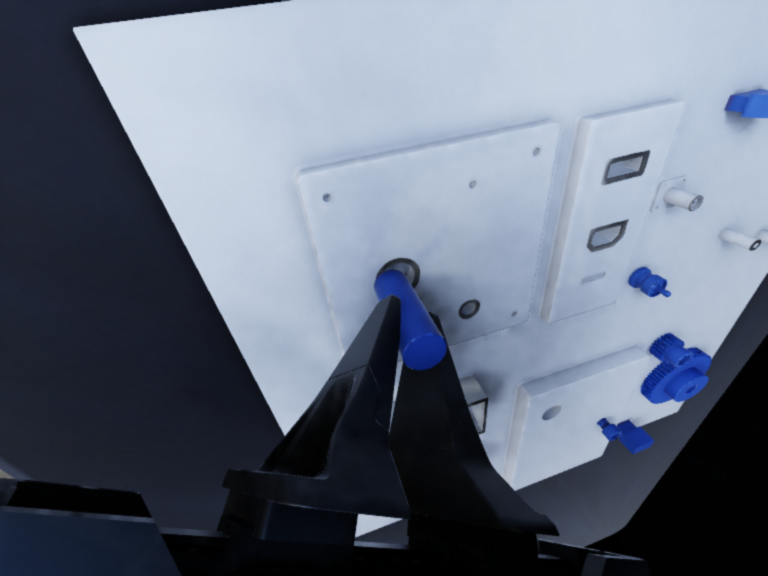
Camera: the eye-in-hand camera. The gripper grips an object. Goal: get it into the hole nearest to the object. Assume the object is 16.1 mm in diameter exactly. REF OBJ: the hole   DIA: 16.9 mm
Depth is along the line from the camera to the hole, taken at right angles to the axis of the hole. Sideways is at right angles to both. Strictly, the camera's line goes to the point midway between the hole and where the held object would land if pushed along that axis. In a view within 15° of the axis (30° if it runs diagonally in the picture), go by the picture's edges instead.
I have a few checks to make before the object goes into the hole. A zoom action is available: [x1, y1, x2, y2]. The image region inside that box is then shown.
[310, 210, 490, 390]
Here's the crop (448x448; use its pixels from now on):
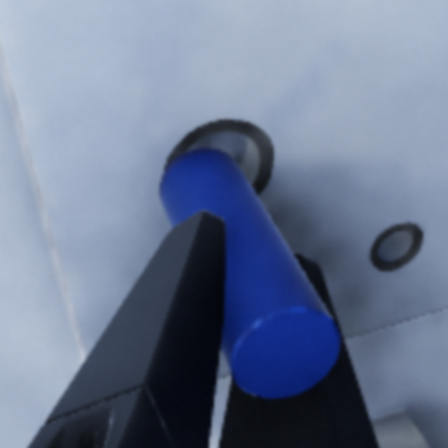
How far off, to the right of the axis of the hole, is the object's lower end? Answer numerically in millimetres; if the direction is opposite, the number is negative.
-4.3
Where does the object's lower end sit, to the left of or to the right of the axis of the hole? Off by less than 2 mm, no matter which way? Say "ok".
left
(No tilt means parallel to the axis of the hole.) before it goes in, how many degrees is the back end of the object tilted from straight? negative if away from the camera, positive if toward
+5°
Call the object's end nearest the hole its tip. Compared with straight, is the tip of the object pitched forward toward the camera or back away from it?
The tip is pitched back away from the camera.
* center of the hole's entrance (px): [219, 171]
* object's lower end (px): [200, 185]
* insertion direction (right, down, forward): [-0.28, -0.54, 0.79]
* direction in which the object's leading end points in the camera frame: [-0.22, -0.49, 0.85]
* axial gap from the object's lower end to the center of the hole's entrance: 1.4 mm
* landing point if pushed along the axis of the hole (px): [198, 181]
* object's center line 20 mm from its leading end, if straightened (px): [236, 248]
